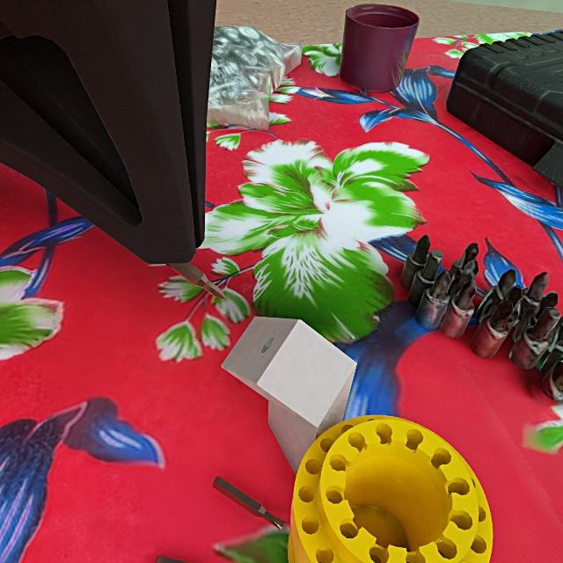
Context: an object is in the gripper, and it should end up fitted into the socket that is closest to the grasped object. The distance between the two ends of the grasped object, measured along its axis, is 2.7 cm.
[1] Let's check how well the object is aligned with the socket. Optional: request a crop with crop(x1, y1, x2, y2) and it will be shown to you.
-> crop(130, 230, 310, 410)
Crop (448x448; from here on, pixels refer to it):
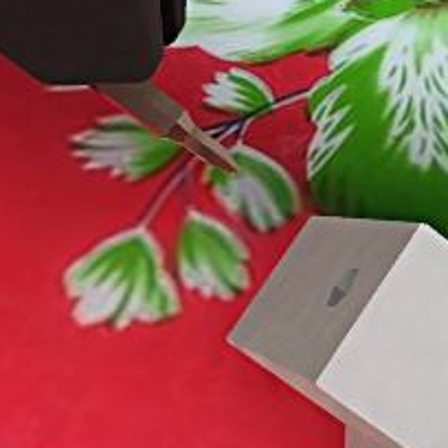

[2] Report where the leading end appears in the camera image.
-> (237, 171)

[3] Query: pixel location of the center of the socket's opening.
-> (342, 287)

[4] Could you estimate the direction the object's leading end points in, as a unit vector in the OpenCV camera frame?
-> [0.76, 0.59, 0.26]

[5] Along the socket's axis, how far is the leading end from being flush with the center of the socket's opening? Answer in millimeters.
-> 19 mm

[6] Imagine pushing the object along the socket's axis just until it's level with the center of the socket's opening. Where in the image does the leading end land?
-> (366, 267)

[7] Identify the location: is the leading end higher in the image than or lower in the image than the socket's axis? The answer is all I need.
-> Higher

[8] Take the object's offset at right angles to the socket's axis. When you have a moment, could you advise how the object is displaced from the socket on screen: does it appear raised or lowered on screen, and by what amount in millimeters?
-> Raised, 3 mm

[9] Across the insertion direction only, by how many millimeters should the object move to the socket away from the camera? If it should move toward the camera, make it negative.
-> +3 mm
